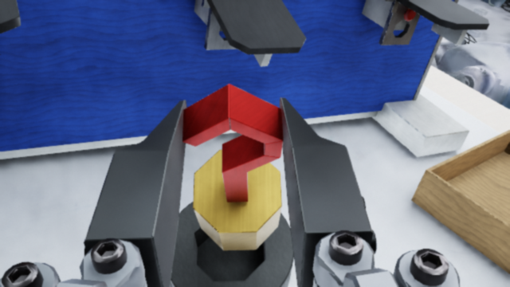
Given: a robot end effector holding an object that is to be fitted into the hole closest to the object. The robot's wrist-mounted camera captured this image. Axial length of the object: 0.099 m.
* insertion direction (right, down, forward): [-0.01, 0.59, 0.81]
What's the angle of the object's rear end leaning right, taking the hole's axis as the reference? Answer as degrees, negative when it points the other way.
-1
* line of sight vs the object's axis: 16°
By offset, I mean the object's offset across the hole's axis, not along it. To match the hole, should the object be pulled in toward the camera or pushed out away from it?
Pulled in
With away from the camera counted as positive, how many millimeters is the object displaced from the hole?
3.3 mm
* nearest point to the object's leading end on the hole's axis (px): (227, 220)
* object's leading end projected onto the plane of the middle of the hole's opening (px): (240, 238)
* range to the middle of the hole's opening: 23.4 cm
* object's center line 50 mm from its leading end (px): (235, 171)
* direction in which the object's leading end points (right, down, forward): [0.00, 0.41, 0.91]
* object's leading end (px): (239, 212)
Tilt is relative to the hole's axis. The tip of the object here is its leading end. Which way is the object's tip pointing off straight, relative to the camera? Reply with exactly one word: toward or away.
away
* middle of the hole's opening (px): (229, 245)
